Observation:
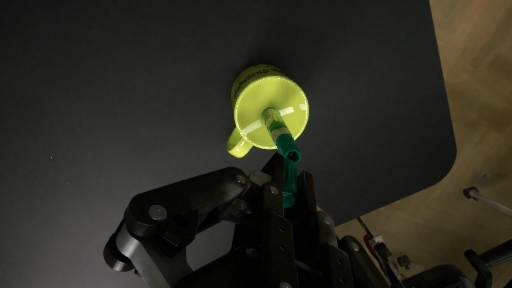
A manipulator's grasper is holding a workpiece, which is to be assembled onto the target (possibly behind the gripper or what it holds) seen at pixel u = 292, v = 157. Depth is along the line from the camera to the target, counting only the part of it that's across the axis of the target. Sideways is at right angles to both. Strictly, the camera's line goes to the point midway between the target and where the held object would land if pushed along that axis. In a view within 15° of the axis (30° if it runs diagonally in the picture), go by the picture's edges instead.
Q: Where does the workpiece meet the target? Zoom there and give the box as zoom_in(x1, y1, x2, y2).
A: zoom_in(220, 130, 320, 230)
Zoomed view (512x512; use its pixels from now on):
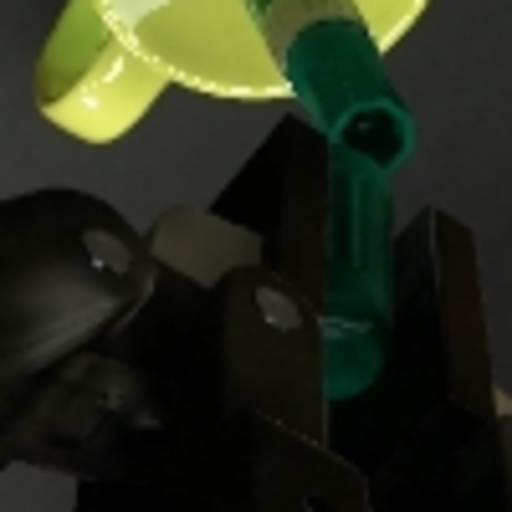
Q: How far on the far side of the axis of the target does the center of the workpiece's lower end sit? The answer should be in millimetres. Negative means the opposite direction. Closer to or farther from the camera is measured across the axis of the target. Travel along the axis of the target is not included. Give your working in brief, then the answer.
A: Leading end at (325, 199), target at (372, 138)
Gap along the axis ≈ 25.9 mm
Pushed straight on, it lands at (292, 121)
Its miss has a component of 50.6 px towards the camera
Scale that way ≈ 6.22 px/mm
Offset = 50.6 / 6.22 = 8.1 mm
Answer: -8.1
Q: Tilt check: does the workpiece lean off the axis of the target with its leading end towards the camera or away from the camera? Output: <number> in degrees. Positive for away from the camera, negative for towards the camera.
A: -1
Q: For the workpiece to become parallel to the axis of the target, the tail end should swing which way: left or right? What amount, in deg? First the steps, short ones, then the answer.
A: Leading end at (325, 199)
30 mm back along its center line: (326, 341)
If it were straight, that would be at (376, 316)
The difference has a component of 55.8 px left
At about 8.98 px/mm, that's 55.8 / 8.98 = 6.2 mm
Its tail end leans asin(6.2 / 30) = 12° that way, so its leading end points right
Answer: right, 12 degrees
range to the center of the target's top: 22.9 cm
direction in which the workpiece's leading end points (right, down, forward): [0.08, -0.46, 0.89]
